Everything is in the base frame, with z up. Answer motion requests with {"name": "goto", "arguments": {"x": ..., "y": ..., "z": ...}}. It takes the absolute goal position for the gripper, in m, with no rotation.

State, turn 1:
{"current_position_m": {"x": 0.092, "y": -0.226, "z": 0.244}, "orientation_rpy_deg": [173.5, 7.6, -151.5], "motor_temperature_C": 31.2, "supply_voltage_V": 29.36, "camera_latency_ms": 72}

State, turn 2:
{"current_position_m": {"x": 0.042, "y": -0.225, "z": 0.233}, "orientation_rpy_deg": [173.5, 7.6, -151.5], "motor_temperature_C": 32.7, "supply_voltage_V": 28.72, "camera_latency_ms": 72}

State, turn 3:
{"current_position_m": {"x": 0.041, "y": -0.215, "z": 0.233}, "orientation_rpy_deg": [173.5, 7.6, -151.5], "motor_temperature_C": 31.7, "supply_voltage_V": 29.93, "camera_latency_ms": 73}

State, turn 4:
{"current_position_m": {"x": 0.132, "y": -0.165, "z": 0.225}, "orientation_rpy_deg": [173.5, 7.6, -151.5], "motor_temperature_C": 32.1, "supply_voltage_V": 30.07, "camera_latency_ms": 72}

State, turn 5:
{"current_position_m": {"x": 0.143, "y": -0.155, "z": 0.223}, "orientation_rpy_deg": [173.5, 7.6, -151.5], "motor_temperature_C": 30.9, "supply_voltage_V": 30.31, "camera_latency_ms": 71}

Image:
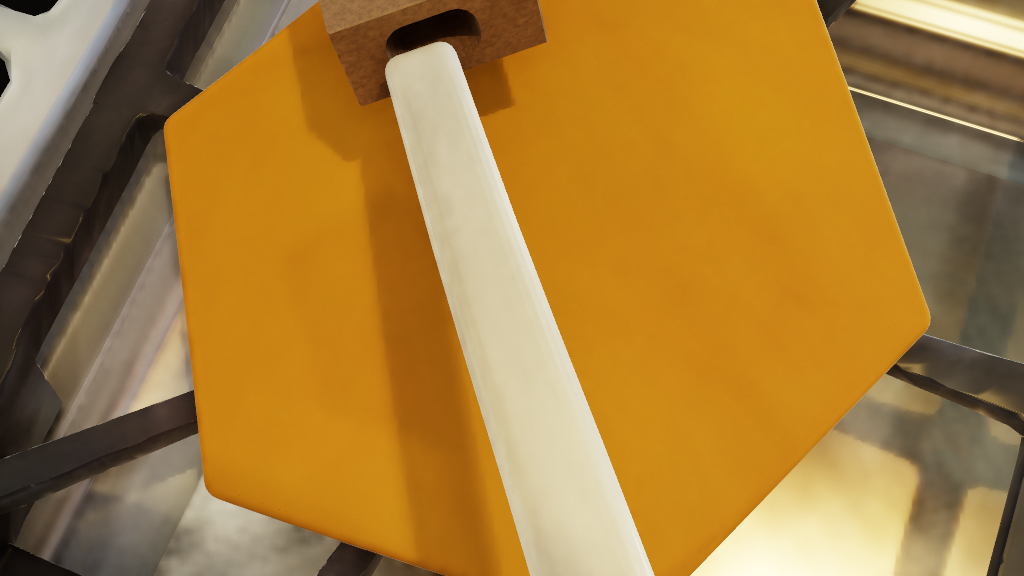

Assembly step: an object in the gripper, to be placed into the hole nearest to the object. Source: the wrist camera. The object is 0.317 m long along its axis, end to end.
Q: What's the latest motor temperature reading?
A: 30.9 C
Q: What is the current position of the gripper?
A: {"x": 0.143, "y": -0.155, "z": 0.223}
